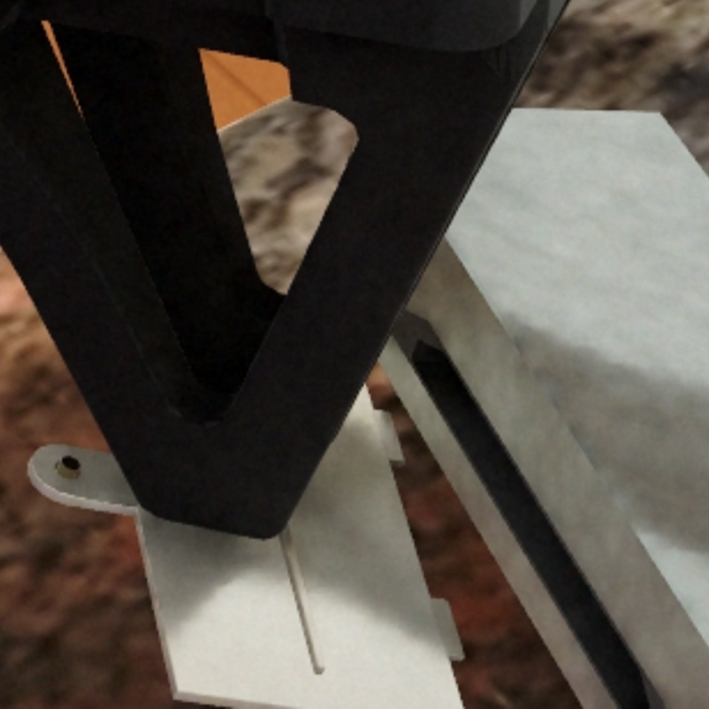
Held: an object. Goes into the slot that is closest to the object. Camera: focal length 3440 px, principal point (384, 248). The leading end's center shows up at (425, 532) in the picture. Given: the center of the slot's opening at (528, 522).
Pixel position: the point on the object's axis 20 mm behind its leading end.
(250, 503)
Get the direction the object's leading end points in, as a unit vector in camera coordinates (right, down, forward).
[0.90, 0.18, 0.40]
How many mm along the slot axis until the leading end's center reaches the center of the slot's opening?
3.3 mm
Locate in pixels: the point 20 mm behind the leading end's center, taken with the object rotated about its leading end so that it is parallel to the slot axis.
(251, 538)
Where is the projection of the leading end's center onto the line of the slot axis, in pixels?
(500, 523)
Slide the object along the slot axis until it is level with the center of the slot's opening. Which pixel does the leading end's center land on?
(452, 531)
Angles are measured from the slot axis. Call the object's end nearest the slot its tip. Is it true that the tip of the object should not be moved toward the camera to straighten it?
Yes
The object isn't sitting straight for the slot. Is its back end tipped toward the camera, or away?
Away
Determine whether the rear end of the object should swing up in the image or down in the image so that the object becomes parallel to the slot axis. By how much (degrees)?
10.2° down
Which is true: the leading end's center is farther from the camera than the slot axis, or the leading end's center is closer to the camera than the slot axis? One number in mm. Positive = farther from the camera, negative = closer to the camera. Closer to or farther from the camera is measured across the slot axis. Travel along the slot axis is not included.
16.1
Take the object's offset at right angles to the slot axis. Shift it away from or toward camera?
Toward
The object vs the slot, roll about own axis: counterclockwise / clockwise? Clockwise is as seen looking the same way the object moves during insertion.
Clockwise
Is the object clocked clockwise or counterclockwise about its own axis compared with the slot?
Clockwise
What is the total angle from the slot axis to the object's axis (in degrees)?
10.5
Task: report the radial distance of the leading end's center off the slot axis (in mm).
16.1
